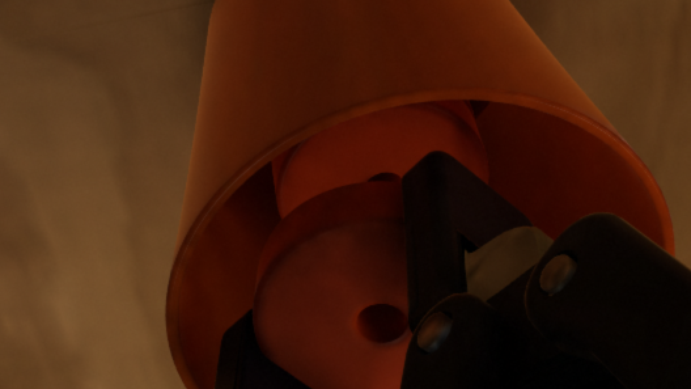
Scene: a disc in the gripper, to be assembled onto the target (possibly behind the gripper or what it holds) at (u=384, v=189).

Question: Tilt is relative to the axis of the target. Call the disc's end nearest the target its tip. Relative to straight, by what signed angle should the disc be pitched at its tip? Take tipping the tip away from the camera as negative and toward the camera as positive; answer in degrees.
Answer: +5°
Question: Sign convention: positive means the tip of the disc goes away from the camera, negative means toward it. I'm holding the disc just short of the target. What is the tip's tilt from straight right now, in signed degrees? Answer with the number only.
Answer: 5
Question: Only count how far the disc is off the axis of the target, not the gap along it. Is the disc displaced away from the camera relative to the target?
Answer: No
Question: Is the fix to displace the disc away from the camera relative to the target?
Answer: Yes
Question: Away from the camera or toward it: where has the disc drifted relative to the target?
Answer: Toward it
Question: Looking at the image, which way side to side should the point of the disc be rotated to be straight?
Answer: Left
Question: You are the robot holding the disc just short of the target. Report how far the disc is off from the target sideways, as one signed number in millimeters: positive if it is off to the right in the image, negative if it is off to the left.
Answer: -3.9 mm
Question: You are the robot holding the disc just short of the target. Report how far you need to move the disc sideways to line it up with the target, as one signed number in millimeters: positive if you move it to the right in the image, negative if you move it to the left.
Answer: +3.9 mm
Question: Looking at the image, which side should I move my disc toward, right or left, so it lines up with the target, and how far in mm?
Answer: Right, 3.9 mm
